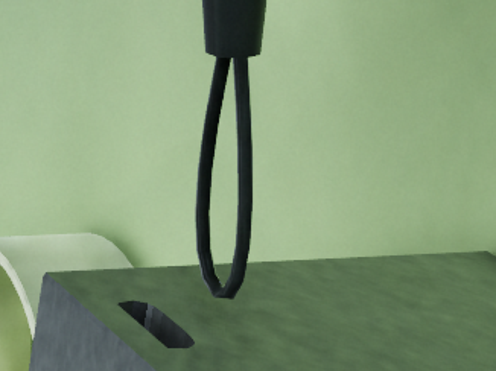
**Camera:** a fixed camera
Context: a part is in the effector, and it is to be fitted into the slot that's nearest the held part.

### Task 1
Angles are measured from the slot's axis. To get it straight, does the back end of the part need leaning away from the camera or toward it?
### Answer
Away from the camera
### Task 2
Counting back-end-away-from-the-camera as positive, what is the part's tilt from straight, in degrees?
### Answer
-3 degrees
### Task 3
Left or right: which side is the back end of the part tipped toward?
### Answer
Left
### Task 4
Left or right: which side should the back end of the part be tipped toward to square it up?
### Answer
Right
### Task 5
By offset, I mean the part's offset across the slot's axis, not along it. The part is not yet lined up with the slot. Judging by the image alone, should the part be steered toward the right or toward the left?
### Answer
Toward the left
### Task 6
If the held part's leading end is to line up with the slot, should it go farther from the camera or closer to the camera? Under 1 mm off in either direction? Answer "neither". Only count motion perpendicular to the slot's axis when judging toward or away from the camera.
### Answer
closer
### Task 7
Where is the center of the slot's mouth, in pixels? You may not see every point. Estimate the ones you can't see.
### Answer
(158, 324)
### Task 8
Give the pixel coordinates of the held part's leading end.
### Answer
(219, 298)
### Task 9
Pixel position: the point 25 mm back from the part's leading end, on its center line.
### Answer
(238, 50)
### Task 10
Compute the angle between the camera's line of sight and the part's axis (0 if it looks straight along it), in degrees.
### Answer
66°
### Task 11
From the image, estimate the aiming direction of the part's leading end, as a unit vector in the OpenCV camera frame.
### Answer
[-0.02, 0.89, 0.46]
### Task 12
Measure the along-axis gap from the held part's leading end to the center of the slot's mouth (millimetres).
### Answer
2.5 mm
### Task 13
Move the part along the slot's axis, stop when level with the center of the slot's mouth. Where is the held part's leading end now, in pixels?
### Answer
(214, 322)
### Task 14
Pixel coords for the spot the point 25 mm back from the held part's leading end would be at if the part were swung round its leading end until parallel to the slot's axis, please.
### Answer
(266, 50)
